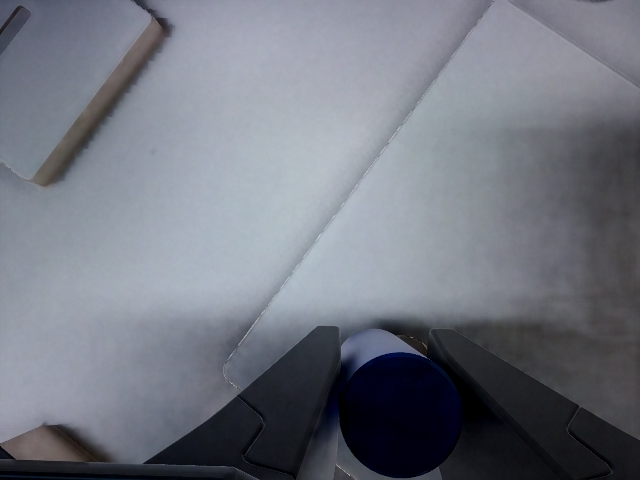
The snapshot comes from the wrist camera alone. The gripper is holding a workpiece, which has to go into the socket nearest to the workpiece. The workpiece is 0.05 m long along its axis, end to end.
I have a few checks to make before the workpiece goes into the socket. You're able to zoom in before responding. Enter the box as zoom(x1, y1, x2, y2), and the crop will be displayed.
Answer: zoom(280, 230, 500, 450)
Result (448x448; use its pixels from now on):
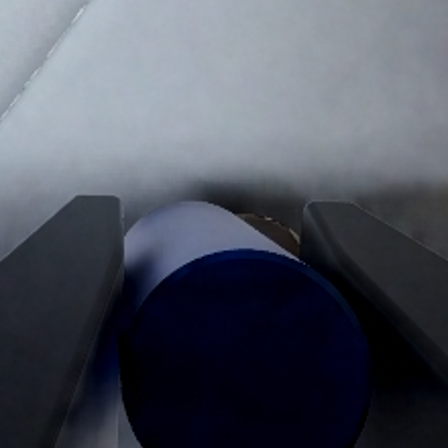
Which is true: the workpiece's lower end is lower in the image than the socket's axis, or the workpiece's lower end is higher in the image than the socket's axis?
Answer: higher
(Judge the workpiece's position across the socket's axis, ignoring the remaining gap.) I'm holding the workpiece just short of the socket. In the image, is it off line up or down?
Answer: up
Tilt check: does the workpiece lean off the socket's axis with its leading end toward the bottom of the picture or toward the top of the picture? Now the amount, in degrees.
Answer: 0.3 degrees down
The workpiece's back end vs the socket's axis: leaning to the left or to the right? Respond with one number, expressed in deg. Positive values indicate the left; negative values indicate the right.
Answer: -2.5
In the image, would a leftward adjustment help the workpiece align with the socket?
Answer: No
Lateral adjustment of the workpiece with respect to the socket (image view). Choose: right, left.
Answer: Right
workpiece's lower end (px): (190, 278)
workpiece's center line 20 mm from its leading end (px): (206, 306)
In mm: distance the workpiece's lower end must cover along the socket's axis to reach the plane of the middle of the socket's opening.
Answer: Unclear from nearly end-on: roughly 0 to 13 mm. A look from the side would help.
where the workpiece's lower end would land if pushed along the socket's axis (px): (189, 276)
